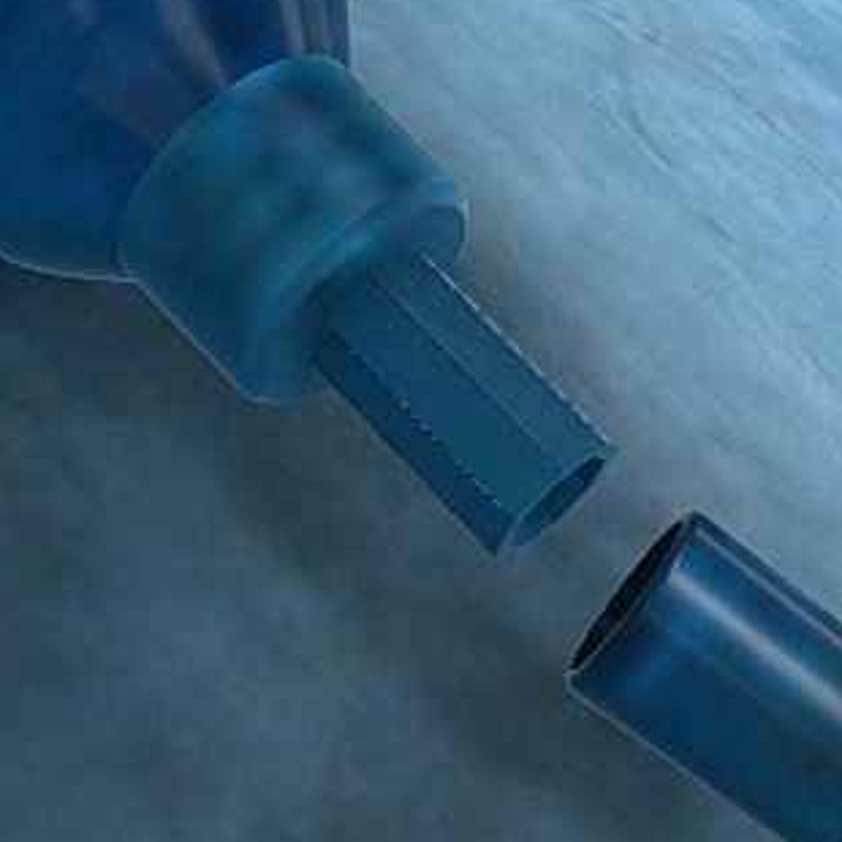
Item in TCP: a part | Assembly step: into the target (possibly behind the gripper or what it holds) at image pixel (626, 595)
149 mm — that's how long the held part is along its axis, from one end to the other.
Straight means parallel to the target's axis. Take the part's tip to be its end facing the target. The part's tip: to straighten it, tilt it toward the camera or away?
Away, by 15°.
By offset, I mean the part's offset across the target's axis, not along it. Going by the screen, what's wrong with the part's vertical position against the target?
It's high
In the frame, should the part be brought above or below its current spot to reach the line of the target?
Below
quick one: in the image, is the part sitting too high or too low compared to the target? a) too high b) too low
a
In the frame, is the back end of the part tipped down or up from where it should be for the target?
up
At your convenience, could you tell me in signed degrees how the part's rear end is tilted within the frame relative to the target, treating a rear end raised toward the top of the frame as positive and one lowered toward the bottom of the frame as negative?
+9°
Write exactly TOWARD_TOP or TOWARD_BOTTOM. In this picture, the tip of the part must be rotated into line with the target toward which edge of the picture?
TOWARD_TOP
